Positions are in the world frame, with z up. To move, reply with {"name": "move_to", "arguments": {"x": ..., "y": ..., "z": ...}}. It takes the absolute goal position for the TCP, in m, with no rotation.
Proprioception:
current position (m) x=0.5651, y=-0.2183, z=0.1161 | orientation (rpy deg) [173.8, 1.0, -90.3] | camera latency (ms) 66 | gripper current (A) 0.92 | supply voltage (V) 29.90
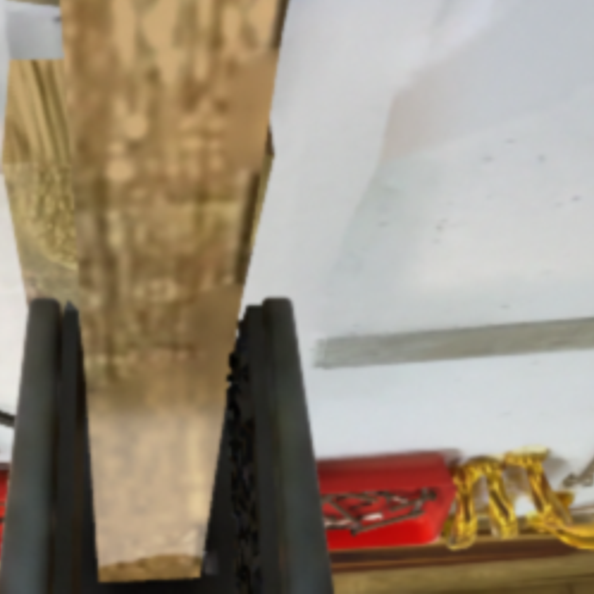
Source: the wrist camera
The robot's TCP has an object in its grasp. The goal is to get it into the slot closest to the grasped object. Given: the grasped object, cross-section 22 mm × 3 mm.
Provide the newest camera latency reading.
66 ms
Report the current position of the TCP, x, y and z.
x=0.5651, y=-0.2183, z=0.1161
